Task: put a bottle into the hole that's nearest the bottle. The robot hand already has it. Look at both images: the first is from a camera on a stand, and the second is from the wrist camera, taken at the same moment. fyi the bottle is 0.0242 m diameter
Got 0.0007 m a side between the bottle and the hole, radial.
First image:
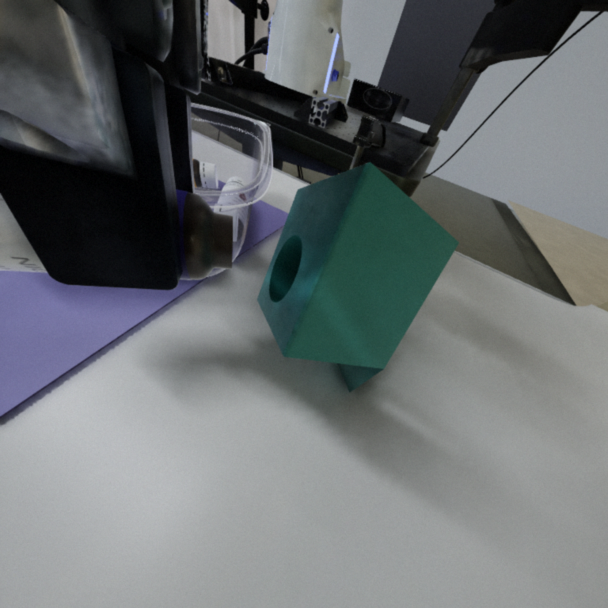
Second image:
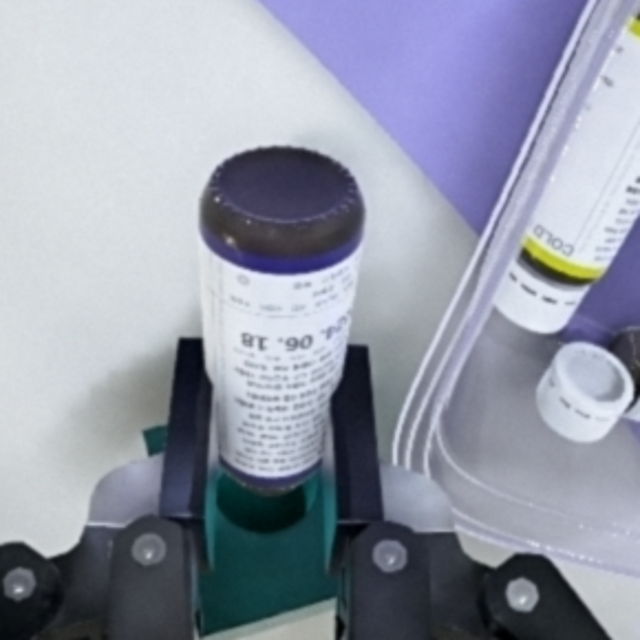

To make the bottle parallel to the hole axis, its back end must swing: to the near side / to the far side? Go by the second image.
near side
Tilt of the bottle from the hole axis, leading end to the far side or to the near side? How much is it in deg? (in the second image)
near side, 14.7°
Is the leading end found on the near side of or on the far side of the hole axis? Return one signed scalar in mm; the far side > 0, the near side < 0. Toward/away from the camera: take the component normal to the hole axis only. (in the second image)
-1.9
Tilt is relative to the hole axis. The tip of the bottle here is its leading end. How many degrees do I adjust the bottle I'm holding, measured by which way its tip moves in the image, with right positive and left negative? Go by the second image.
-5.4°
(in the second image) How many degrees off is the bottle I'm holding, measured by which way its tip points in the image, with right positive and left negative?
5.4°
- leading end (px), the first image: x=232, y=243
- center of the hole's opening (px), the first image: x=283, y=268
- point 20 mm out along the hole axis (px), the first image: x=227, y=247
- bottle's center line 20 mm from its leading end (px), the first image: x=154, y=234
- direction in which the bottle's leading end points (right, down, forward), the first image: [0.93, 0.01, 0.37]
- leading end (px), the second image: x=269, y=463
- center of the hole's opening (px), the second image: x=263, y=480
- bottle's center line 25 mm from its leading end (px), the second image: x=272, y=388
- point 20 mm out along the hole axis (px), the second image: x=269, y=453
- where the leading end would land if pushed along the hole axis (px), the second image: x=263, y=488
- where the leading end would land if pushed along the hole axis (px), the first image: x=285, y=264
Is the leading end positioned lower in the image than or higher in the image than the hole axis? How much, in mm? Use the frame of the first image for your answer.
higher, 1.8 mm
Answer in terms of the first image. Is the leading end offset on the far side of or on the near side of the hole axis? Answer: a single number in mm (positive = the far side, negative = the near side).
-0.7
